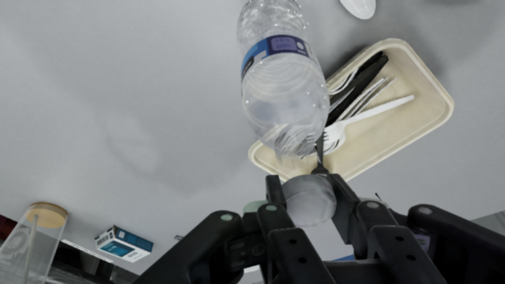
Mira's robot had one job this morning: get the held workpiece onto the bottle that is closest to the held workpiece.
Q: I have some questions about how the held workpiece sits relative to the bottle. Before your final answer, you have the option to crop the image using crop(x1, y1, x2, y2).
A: crop(250, 110, 360, 220)
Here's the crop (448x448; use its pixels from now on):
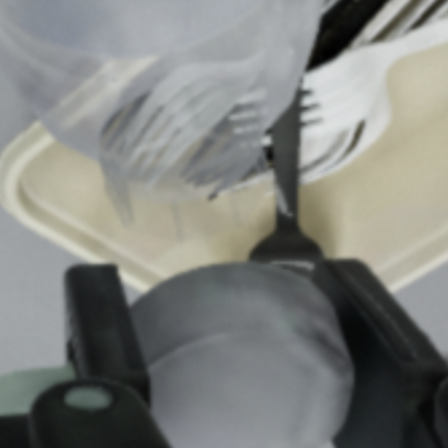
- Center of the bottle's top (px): [189, 188]
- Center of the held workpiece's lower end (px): [222, 337]
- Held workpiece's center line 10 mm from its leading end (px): [236, 397]
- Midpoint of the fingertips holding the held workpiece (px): [211, 325]
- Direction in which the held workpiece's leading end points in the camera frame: [-0.04, -0.63, 0.78]
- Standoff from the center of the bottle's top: 24.4 mm
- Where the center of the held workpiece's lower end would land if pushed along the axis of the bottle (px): [195, 202]

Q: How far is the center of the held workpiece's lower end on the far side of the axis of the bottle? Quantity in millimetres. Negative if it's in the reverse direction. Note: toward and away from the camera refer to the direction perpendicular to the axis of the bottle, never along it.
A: +3.2

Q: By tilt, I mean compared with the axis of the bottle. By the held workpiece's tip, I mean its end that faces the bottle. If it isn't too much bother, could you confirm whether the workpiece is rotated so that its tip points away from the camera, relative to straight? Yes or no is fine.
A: Yes

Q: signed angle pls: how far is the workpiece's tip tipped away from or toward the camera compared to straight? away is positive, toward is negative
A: +5°

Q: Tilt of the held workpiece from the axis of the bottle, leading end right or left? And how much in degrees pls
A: Left, 1°
